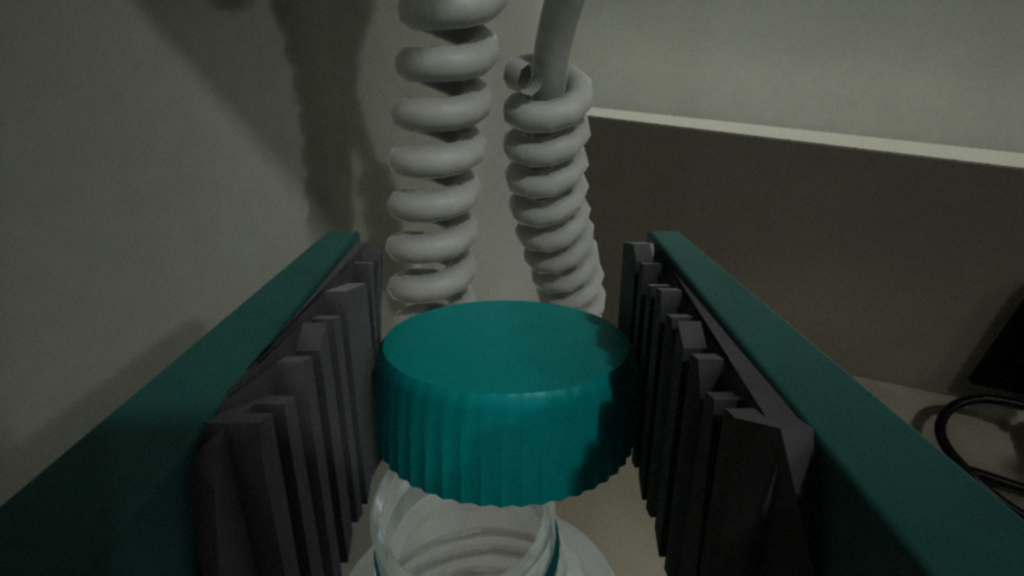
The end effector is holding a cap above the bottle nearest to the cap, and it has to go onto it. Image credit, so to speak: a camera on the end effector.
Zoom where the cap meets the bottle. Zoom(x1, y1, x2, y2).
zoom(310, 26, 860, 576)
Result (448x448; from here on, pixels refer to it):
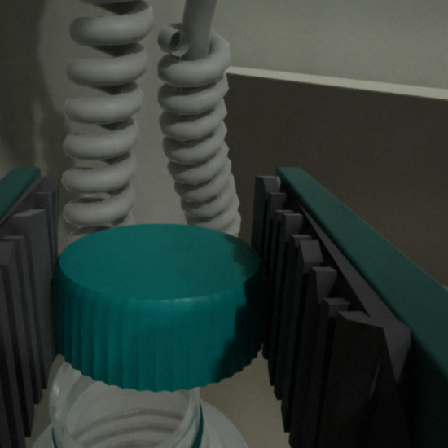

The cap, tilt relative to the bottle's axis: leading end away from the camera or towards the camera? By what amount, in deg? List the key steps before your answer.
If it were straight, the cap would be seen about 38° from end-on
It's seen about 60° from end-on
Its top leans 60 - 38 = 22° away from the camera, so its leading end points towards the camera
So: towards, 22°

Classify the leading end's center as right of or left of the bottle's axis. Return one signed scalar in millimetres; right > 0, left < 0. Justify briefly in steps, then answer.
Leading end at (159, 326), bottle at (124, 388)
Gap along the axis ≈ 20.4 mm
Pushed straight on, it lands at (161, 396)
Its miss has a component of 36.8 px right
Scale that way ≈ 5.47 px/mm
Offset = 36.8 / 5.47 = 6.7 mm
So: 6.7

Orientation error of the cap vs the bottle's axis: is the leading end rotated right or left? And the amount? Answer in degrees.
left, 3°

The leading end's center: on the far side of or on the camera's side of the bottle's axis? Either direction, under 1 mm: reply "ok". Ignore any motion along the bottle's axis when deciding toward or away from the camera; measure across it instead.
camera's side

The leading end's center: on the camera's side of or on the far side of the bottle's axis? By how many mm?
camera's side, 2.4 mm

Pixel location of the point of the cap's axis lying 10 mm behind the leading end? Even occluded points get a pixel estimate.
(159, 266)

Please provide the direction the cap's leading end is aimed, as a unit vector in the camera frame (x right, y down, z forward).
[-0.01, 0.96, 0.29]
